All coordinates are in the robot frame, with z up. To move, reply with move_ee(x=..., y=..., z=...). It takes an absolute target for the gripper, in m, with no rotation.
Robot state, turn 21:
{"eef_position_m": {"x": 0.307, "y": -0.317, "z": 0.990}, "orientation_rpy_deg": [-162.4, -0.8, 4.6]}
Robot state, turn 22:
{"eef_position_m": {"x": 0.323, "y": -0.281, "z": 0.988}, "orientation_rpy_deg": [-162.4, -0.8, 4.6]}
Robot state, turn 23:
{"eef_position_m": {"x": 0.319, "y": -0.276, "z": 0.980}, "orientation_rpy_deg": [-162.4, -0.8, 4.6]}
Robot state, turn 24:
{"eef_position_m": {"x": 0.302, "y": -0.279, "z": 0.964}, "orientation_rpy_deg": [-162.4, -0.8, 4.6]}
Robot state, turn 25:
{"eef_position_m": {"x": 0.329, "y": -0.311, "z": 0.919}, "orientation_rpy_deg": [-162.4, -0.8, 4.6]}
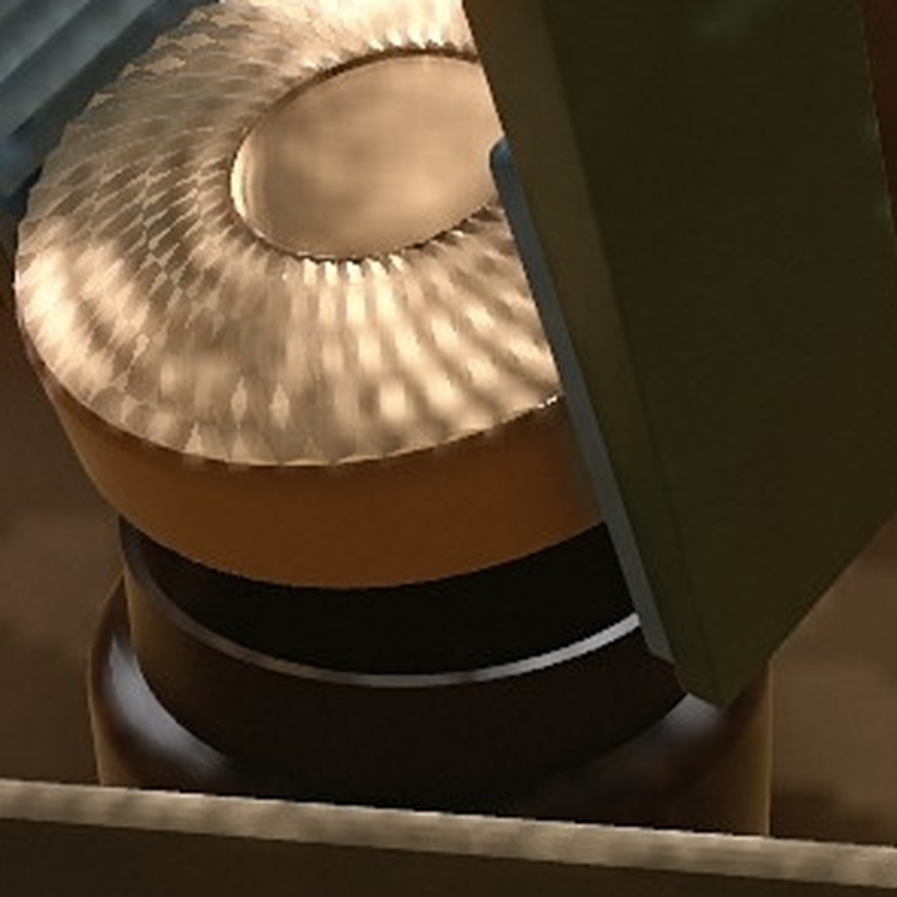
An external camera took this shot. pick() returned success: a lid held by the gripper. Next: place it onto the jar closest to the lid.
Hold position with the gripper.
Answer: move_ee(x=0.329, y=-0.311, z=0.919)
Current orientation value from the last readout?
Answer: [-162.4, -0.8, 4.6]
